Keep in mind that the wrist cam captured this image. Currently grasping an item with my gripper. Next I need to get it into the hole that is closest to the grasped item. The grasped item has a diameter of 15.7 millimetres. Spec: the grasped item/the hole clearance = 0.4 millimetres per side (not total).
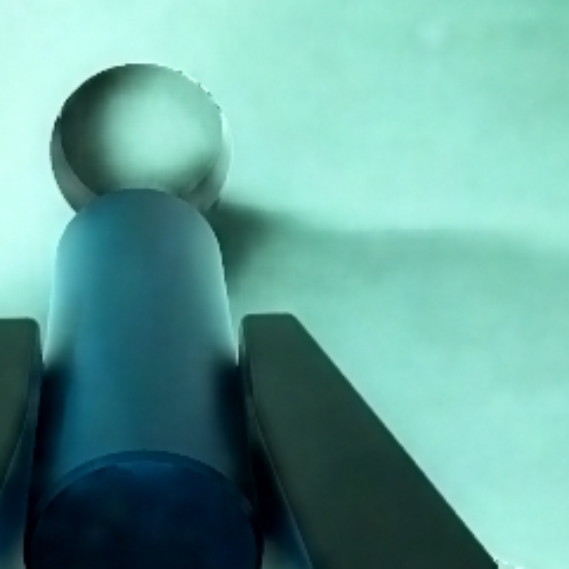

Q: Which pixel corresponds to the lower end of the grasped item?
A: x=138, y=264

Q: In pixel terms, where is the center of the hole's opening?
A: x=140, y=151

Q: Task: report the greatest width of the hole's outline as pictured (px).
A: 179

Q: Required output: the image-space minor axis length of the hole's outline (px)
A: 173

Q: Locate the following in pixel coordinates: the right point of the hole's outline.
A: x=230, y=153

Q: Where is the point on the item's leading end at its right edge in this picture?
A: x=221, y=264

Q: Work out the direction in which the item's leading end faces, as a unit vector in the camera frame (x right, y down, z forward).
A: [0.03, -0.46, 0.89]

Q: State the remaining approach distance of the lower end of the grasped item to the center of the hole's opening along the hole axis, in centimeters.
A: Unclear when looking along the axis: about 0.00 to 0.70 cm. A look from the side would help.

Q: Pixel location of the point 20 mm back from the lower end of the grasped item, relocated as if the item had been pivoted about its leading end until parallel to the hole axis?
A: x=137, y=326

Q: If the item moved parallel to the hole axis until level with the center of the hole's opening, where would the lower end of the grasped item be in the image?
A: x=138, y=260

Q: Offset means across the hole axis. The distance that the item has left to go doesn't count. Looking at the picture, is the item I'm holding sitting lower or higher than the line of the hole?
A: lower

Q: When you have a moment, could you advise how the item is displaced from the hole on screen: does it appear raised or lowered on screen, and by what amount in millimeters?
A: Lowered, 10.5 mm

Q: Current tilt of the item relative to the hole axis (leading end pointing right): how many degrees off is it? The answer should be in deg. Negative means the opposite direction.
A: -1

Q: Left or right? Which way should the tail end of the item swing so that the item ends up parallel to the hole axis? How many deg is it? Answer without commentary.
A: 1° left

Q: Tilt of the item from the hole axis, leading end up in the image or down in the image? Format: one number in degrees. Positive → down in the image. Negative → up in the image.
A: -8
